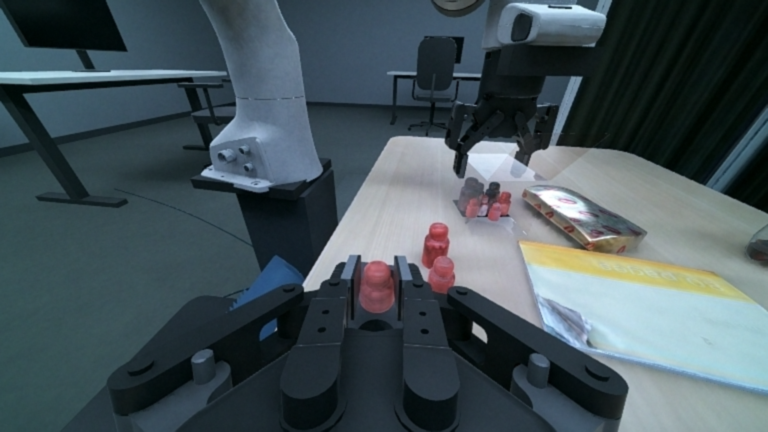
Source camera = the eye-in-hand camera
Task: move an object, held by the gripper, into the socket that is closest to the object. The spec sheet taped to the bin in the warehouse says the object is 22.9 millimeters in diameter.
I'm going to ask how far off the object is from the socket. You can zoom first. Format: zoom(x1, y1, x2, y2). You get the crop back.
zoom(300, 270, 450, 420)
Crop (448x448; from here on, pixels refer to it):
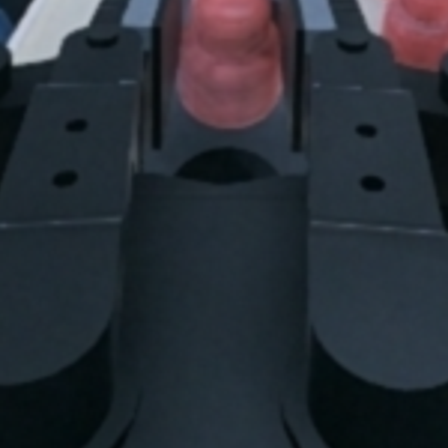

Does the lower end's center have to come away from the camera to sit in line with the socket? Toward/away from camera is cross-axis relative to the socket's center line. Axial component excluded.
No

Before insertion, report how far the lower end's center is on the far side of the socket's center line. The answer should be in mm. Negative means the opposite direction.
+10.7

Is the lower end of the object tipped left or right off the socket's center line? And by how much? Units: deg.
0°

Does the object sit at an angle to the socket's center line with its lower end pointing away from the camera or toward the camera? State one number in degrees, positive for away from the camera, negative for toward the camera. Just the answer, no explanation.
+3

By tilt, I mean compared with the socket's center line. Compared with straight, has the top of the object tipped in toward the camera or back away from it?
It has tipped 3 degrees in toward the camera.
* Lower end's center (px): [229, 84]
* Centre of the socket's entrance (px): [226, 202]
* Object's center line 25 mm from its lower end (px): [230, 6]
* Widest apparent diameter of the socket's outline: 125 px
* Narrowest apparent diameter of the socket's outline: 117 px
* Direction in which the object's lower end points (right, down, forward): [-0.02, 0.82, 0.57]
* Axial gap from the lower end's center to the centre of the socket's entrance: 27.0 mm
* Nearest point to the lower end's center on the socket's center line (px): [227, 125]
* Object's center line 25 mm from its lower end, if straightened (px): [230, 1]
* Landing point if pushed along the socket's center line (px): [228, 160]
